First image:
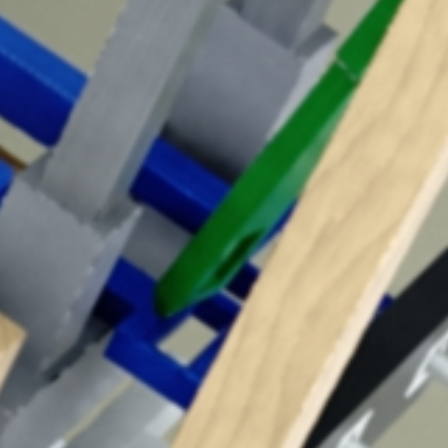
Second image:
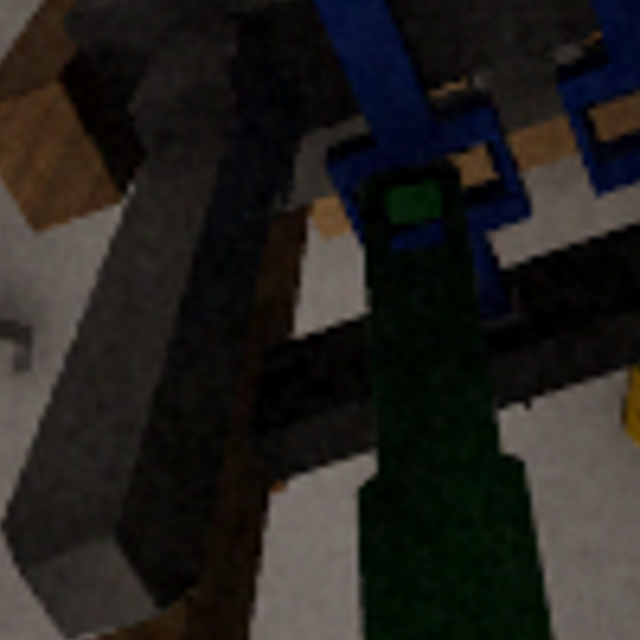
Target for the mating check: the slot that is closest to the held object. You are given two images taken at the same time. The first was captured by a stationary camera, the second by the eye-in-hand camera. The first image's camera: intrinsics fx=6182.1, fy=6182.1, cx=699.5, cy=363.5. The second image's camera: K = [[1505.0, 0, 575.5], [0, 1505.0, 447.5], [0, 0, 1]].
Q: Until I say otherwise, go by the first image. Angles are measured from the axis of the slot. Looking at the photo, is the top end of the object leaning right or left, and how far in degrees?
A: Right, 9°

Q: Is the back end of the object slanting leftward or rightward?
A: It slants rightward.

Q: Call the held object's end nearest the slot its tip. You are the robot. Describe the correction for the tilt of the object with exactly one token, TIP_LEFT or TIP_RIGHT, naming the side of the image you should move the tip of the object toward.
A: TIP_RIGHT

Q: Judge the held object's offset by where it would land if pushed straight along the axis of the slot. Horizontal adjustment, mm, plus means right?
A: 4.0 mm

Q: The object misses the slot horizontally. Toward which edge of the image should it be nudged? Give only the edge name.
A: right

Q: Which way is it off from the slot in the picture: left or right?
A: Left

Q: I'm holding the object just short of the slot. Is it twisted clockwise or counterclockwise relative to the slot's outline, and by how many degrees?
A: Clockwise, 11 degrees.

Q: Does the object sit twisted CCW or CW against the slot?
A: It sits twisted 11° CW.

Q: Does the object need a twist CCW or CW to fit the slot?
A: It needs an 11° twist CCW.

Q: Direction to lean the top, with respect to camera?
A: Away from the camera.
